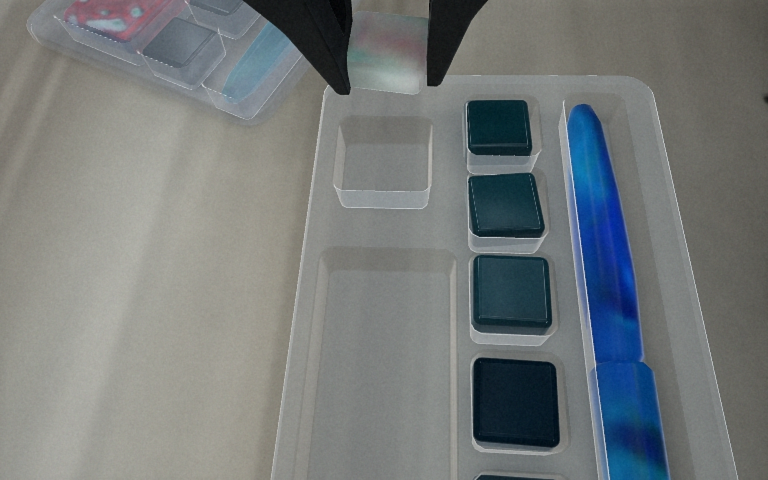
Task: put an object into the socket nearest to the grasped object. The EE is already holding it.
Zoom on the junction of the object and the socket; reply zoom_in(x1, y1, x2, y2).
zoom_in(280, 0, 500, 220)
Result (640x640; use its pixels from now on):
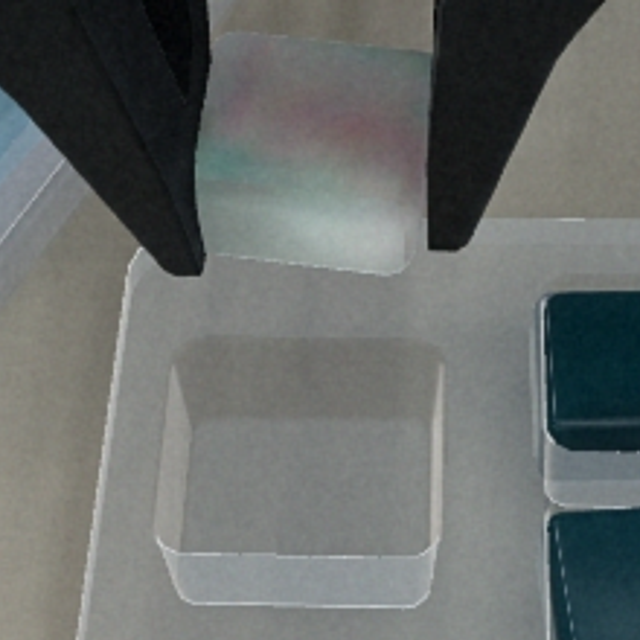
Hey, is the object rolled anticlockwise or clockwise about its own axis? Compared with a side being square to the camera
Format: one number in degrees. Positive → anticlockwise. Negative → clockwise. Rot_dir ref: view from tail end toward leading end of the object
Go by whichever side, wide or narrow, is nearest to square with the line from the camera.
-15
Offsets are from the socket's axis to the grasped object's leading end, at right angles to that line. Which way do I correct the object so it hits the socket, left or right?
left
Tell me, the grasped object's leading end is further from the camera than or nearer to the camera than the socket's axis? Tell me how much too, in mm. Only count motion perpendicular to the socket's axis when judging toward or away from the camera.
Further, 4.1 mm
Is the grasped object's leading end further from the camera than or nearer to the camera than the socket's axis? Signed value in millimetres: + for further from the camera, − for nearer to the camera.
4.1
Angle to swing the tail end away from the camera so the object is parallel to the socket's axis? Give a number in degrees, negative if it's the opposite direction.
-1
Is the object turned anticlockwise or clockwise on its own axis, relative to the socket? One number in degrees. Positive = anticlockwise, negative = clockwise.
-9
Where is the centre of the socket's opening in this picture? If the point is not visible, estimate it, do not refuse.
(301, 442)
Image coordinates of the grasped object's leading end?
(312, 195)
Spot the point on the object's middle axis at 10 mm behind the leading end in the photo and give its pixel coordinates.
(306, 105)
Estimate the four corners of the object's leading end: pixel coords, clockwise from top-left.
(224, 109), (446, 133), (408, 288), (174, 259)
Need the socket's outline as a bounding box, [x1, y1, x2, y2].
[147, 337, 445, 556]
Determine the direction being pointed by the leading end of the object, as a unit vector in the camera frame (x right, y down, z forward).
[0.06, 0.48, 0.88]
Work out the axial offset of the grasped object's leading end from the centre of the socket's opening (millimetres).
30.1 mm
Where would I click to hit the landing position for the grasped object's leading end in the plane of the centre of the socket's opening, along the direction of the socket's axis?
(326, 408)
